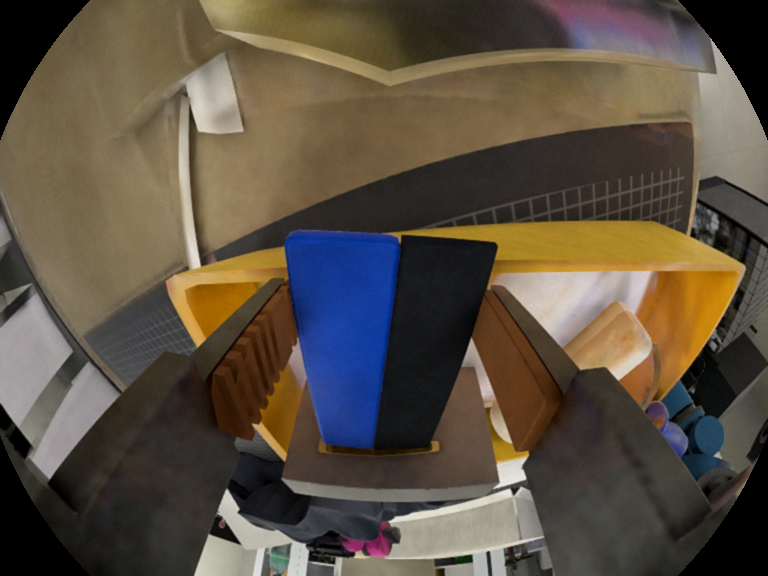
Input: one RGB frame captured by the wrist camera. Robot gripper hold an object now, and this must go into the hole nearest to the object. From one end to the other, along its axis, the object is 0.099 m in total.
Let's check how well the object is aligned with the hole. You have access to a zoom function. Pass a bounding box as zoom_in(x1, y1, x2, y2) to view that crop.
zoom_in(190, 160, 530, 500)
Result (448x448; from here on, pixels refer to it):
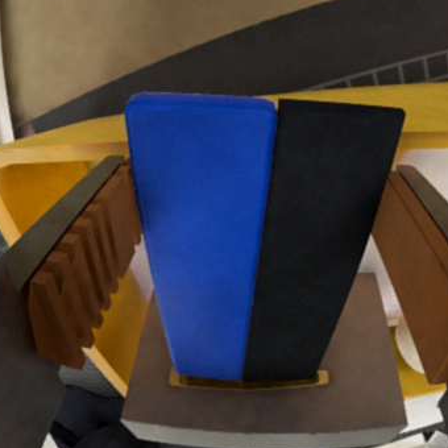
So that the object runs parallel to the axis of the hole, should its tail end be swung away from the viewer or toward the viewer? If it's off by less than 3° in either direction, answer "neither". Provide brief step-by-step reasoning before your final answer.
Leading end at [246, 375]
50 mm back along its center line: [257, 292]
If it were straight, that would be at [242, 289]
The difference has a component of 2.8 px toward the viewer
At about 3.27 px/mm, that's 2.8 / 3.27 = 0.9 mm
Its tail end leans asin(0.9 / 50) = 1° that way, so its leading end points away from the viewer
Final answer: neither
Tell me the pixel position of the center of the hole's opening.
[248, 380]
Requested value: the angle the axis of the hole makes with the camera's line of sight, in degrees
24°
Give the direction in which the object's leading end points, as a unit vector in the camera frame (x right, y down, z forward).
[-0.07, 0.82, 0.57]
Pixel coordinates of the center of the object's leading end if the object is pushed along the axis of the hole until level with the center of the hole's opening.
[246, 380]
